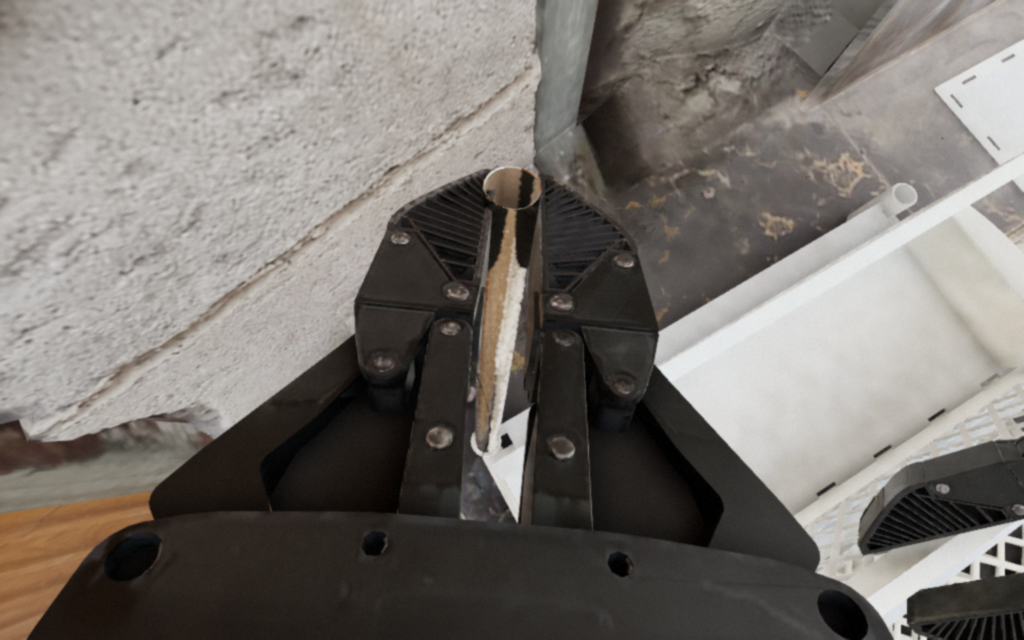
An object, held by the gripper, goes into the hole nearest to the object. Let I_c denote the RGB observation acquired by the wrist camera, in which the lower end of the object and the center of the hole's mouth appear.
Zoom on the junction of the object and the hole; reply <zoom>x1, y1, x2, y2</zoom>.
<zoom>440, 410, 540, 510</zoom>
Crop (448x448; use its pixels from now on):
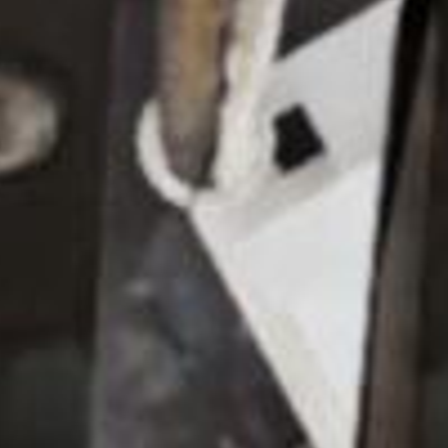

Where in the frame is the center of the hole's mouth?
(206, 139)

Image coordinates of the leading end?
(206, 136)

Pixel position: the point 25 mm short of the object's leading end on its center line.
(212, 84)

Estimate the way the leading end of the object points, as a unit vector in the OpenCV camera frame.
[-0.07, 0.50, 0.87]

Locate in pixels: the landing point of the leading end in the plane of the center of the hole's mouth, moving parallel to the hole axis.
(207, 136)

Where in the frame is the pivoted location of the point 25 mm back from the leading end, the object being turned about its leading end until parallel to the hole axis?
(204, 134)

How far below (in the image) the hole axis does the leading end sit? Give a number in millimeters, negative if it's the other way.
-0.4

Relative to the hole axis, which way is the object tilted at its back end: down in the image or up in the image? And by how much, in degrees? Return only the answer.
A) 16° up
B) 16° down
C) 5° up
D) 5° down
A

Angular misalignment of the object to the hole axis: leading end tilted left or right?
Left

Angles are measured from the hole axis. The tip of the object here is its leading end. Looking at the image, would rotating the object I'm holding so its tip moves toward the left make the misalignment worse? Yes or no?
Yes
